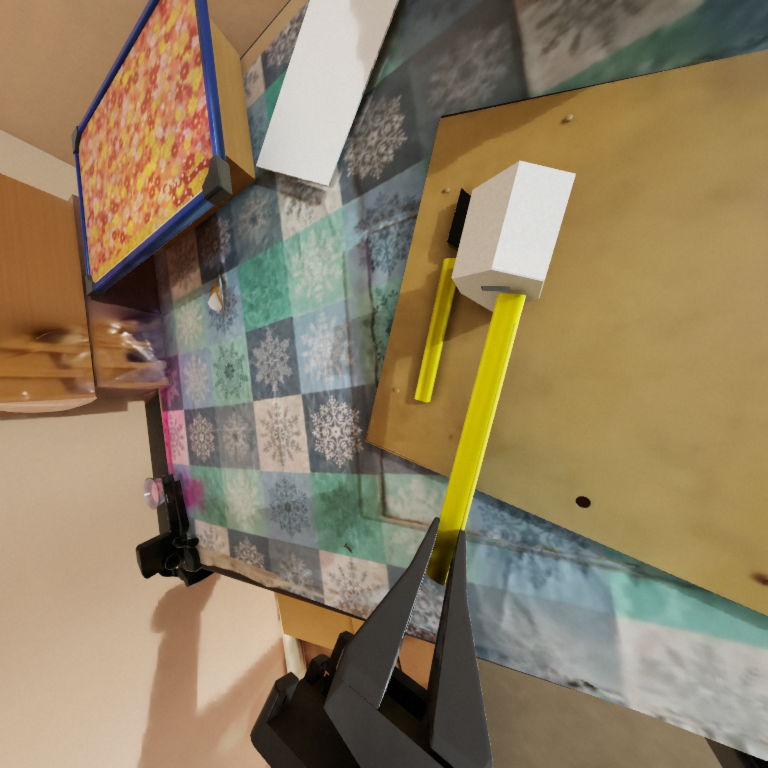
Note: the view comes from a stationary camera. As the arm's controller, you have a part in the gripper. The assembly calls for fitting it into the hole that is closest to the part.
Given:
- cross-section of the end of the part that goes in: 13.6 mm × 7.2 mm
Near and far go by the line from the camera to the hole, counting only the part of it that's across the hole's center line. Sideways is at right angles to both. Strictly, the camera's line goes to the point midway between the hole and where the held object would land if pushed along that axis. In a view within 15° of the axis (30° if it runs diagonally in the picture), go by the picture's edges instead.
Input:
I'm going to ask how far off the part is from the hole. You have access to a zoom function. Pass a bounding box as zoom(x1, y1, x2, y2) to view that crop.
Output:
zoom(440, 270, 560, 390)
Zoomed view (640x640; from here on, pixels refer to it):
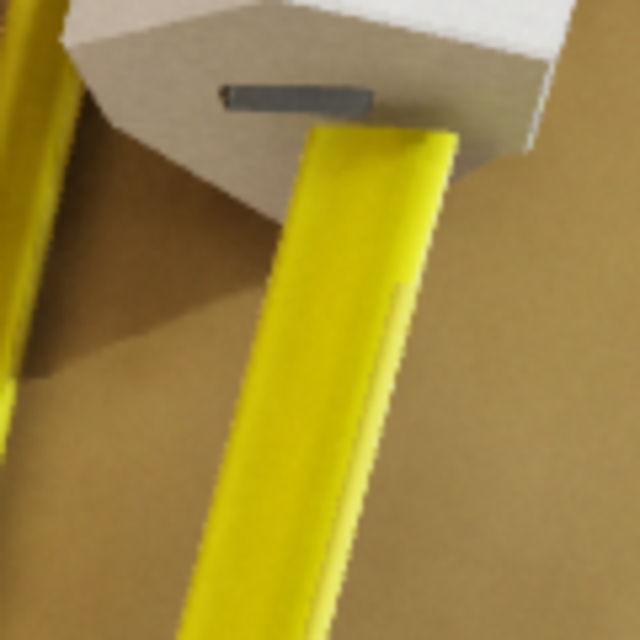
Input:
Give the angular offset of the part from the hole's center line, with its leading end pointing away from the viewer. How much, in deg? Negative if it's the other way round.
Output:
-3
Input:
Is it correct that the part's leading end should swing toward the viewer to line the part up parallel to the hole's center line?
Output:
No
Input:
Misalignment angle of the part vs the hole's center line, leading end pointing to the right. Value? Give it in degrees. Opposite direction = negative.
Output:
-1
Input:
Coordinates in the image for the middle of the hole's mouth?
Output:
[295, 99]
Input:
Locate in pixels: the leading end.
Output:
[381, 135]
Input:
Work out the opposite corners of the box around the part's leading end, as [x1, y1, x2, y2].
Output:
[309, 124, 457, 148]
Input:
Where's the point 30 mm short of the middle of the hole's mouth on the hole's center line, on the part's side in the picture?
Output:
[216, 395]
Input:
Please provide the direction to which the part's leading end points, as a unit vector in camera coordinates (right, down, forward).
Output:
[0.18, -0.97, -0.17]
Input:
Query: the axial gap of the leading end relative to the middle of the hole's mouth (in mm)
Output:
3
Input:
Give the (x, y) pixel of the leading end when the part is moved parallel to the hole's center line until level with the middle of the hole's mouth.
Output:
[388, 108]
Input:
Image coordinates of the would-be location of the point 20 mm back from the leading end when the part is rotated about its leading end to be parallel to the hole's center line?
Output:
[325, 338]
